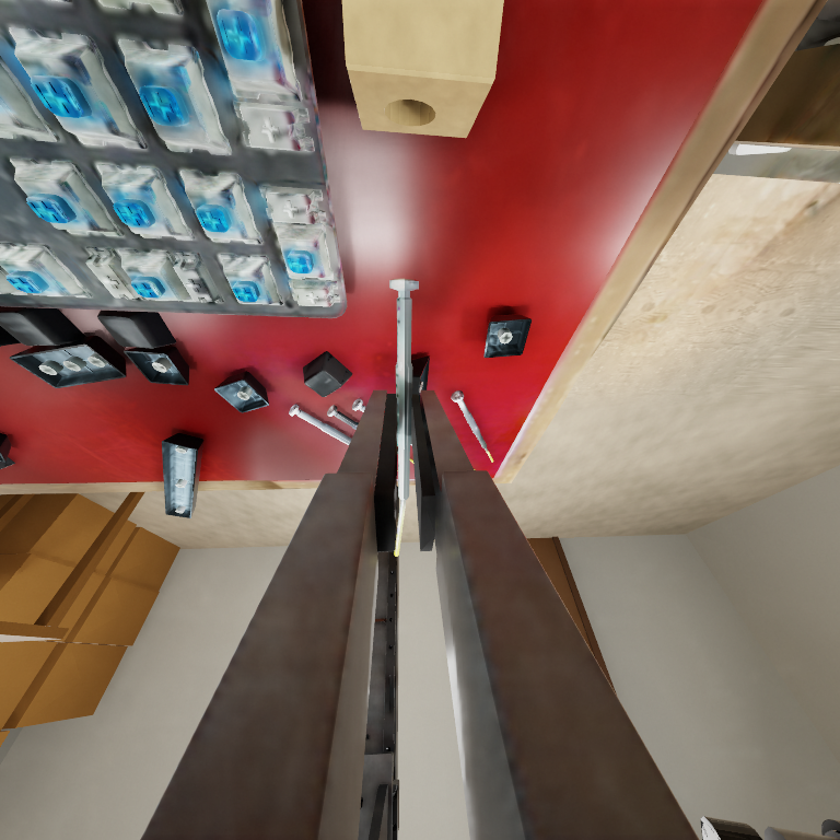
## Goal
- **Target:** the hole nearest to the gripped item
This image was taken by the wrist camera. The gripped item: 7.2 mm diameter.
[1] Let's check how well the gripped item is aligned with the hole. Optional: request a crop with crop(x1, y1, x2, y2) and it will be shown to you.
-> crop(170, 0, 690, 520)
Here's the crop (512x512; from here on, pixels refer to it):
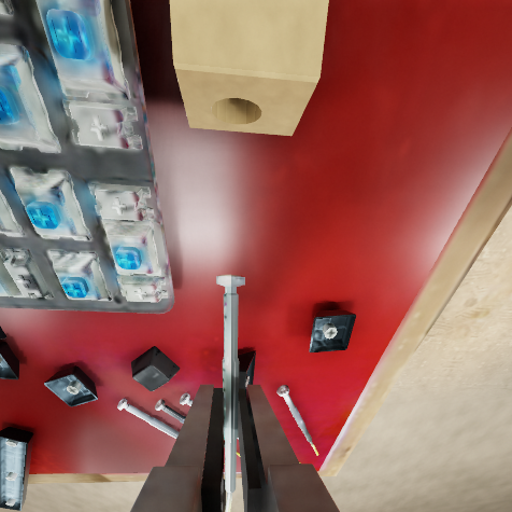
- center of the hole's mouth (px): [236, 112]
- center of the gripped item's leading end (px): [230, 274]
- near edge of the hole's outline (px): [237, 97]
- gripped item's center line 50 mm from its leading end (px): [228, 448]
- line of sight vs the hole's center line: 70°
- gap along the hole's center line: 32 mm
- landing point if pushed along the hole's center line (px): [232, 87]

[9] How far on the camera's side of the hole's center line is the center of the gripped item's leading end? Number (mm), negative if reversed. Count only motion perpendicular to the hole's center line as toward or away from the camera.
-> 9

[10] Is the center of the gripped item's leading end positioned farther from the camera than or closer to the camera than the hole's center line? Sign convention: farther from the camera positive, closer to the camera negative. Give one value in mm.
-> -9

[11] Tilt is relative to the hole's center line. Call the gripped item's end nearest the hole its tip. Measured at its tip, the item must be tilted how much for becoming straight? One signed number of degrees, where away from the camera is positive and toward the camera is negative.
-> -3°

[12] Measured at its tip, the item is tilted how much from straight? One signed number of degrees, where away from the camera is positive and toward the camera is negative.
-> +3°
